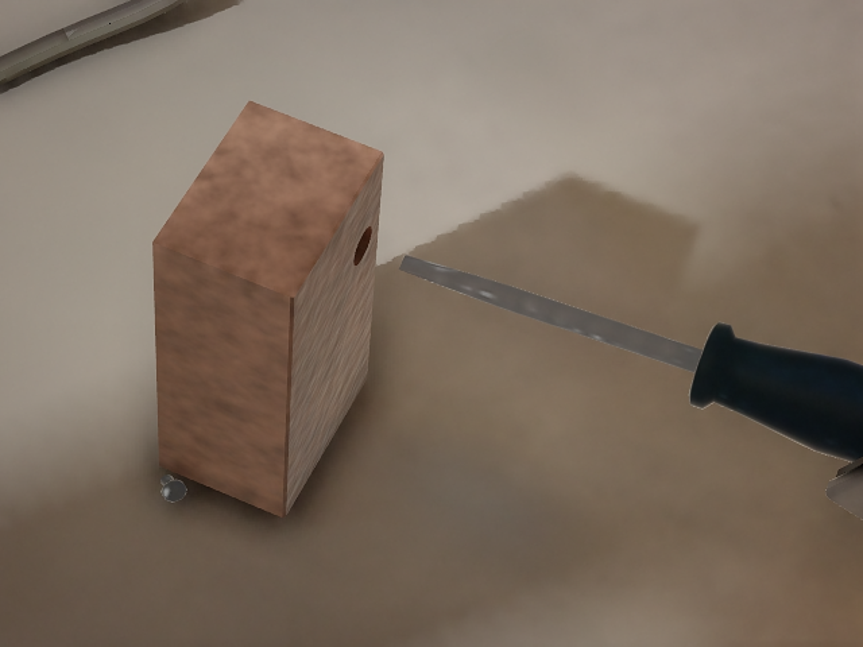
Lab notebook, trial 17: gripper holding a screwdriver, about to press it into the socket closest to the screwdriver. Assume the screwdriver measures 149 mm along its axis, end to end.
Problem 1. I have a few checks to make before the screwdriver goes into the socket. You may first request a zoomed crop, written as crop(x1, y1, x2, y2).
crop(340, 130, 590, 380)
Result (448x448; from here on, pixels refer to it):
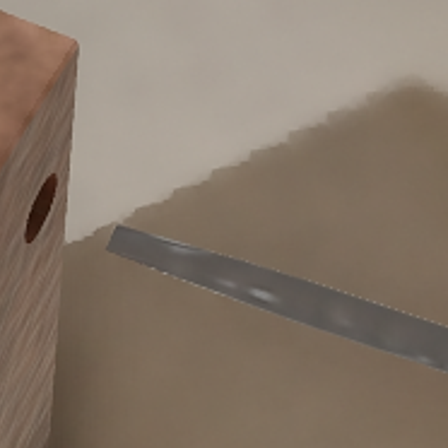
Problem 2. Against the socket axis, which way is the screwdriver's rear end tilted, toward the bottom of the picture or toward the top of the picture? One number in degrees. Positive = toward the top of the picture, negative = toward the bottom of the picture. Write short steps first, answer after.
Leading end at (111, 237)
30 mm back along its center line: (353, 318)
If it were straight, that would be at (347, 330)
The difference has a component of 12.7 px toward the top of the picture
At about 8.67 px/mm, that's 12.7 / 8.67 = 1.5 mm
Its rear end leans asin(1.5 / 30) = 3° that way, so its leading end points toward the bottom of the picture
So: 3
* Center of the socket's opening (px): (41, 208)
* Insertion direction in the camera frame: [-0.91, -0.36, 0.20]
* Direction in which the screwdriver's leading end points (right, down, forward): [-0.93, -0.32, 0.18]
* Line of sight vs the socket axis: 76°
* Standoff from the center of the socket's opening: 9.2 mm
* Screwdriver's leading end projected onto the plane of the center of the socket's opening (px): (40, 209)
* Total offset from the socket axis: 0.1 mm
